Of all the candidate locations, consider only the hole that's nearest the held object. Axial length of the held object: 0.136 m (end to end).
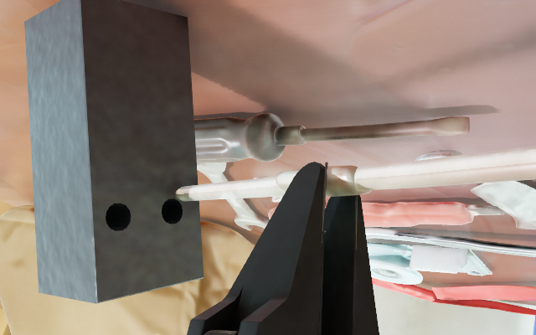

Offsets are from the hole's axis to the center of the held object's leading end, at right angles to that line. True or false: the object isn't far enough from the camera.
False

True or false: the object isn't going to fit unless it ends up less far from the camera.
True

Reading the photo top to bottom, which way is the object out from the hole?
Toward the top

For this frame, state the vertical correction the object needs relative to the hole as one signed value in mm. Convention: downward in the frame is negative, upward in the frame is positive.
-5.2 mm

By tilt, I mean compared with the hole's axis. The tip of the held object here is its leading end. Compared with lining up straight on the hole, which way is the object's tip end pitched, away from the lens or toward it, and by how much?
Away from the lens, 12.9°
